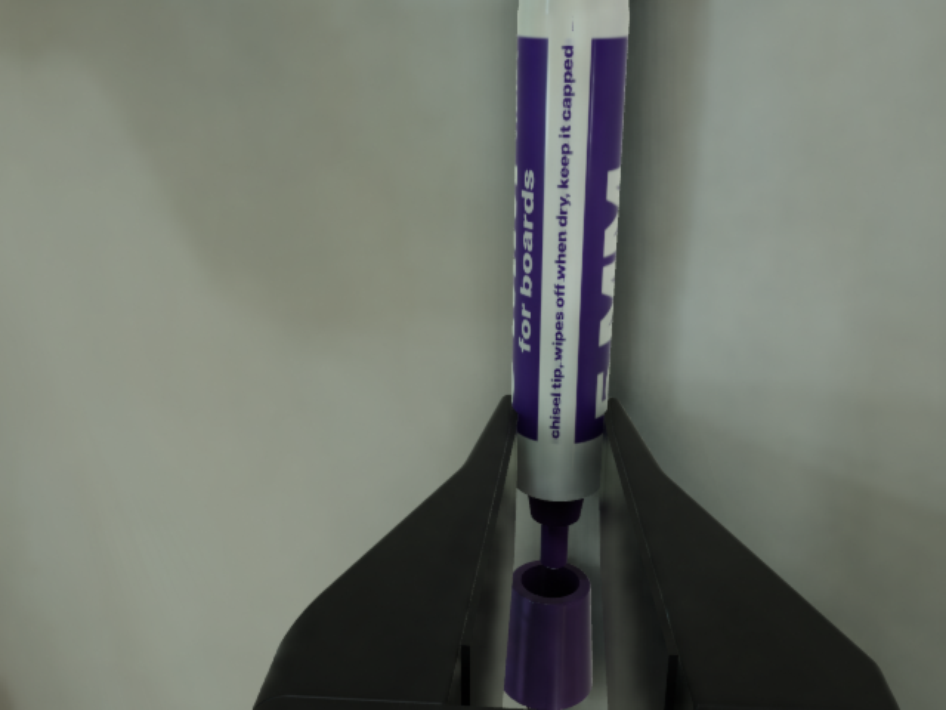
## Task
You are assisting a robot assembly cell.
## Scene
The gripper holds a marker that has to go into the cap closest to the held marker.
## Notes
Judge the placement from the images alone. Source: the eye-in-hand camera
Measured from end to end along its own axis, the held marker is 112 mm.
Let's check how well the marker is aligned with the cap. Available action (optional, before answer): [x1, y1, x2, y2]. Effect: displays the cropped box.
[390, 410, 650, 670]
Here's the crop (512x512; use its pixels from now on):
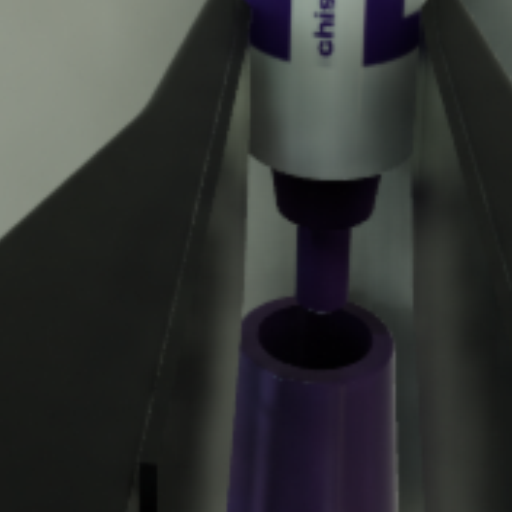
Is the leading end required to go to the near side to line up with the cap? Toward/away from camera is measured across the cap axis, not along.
No
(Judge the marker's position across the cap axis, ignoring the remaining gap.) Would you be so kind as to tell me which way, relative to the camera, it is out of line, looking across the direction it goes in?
Toward the camera
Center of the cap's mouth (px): (315, 336)
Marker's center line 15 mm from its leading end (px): (325, 175)
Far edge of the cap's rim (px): (316, 304)
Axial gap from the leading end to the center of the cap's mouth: 4.6 mm
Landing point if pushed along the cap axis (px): (319, 355)
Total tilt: 2°
